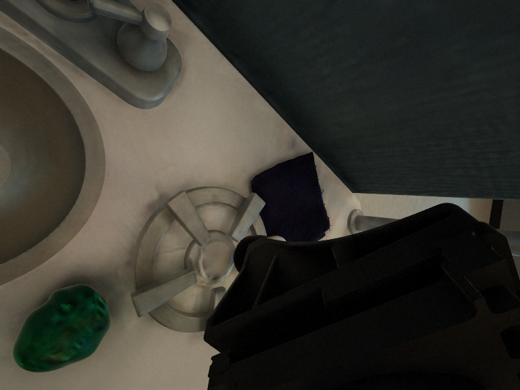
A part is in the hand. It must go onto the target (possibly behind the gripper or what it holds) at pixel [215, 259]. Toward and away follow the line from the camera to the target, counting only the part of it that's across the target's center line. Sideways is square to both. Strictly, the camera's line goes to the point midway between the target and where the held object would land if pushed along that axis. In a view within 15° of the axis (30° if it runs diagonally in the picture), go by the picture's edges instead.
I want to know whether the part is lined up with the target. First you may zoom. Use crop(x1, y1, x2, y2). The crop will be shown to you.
crop(160, 170, 290, 300)
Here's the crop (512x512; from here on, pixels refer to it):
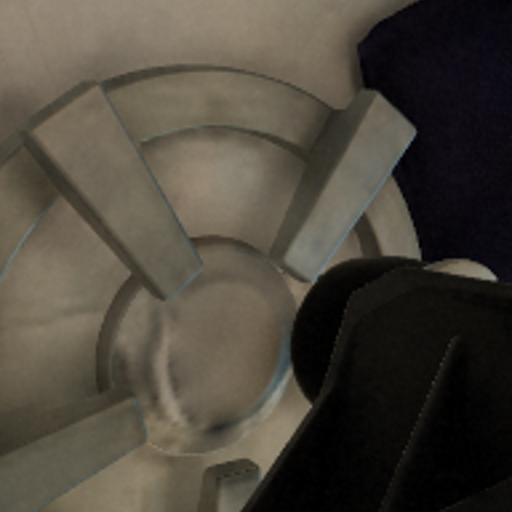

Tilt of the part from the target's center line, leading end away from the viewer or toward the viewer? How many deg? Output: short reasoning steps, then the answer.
Leading end at x=352, y=332
10 mm back along its center line: x=389, y=334
If it were straight, that would be at x=382, y=343
The difference has a component of 3.5 px away from the viewer
At about 4.1 px/mm, that's 3.5 / 4.1 = 0.9 mm
Its tail end leans asin(0.9 / 10) = 5° that way, so its leading end points toward the viewer
=> 5° toward

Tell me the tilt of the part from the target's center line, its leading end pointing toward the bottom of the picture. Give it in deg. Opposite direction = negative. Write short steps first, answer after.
Leading end at x=352, y=332
10 mm back along its center line: x=389, y=334
If it were straight, that would be at x=382, y=343
The difference has a component of 10.8 px toward the top of the picture
At about 5.45 px/mm, that's 10.8 / 5.45 = 2.0 mm
Its tail end leans asin(2.0 / 10) = 12° that way, so its leading end points toward the bottom of the picture
=> 12

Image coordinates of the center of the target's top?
x=220, y=353

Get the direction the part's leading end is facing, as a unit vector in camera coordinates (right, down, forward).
[-0.73, 0.11, 0.67]

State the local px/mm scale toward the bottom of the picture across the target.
4.6

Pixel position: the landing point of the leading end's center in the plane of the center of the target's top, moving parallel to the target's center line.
x=243, y=291

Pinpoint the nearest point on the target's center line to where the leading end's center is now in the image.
x=326, y=406
